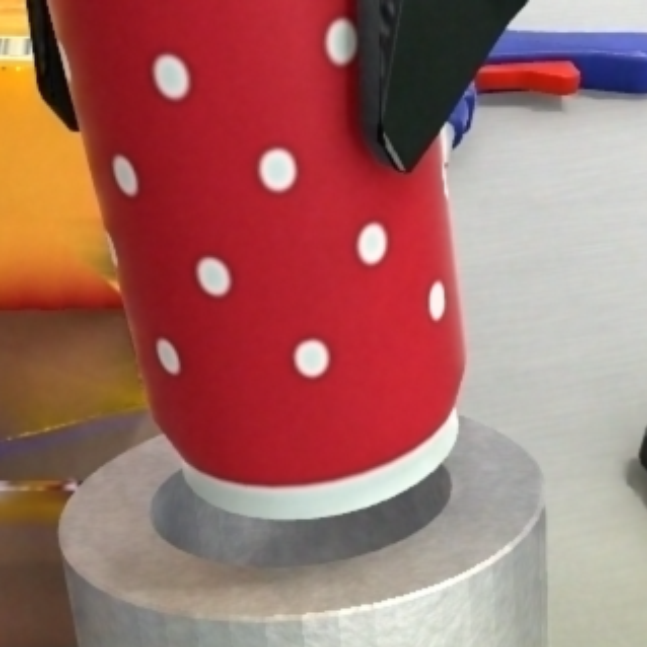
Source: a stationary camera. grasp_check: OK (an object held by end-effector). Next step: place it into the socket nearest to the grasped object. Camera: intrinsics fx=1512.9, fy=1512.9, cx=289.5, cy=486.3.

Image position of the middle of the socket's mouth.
(299, 493)
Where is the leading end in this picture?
(319, 440)
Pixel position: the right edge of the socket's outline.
(451, 477)
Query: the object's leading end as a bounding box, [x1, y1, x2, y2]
[181, 371, 457, 519]
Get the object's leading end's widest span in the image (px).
279 px
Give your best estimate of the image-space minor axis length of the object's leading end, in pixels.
142 px
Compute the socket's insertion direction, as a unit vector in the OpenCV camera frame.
[0.10, 0.90, 0.43]
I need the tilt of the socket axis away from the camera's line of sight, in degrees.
64 degrees
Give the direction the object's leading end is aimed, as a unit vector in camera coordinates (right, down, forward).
[0.17, 0.83, 0.53]
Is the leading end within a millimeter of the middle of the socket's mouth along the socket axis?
no
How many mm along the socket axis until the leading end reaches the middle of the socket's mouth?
14.0 mm
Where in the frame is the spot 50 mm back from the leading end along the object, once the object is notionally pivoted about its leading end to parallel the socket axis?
(292, 172)
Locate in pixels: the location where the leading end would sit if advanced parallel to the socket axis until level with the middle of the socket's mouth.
(325, 507)
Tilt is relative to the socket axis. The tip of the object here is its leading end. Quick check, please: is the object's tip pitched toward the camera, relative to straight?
No
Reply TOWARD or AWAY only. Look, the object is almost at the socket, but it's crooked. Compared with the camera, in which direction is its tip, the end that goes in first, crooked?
AWAY
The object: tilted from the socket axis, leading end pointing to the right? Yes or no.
yes
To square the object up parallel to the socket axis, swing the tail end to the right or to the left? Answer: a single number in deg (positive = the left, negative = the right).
-4
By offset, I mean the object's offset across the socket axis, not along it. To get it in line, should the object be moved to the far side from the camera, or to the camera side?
To the far side from the camera, 7.4 mm.
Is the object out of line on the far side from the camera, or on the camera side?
On the camera side, 7.4 mm.
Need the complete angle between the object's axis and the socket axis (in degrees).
8 degrees
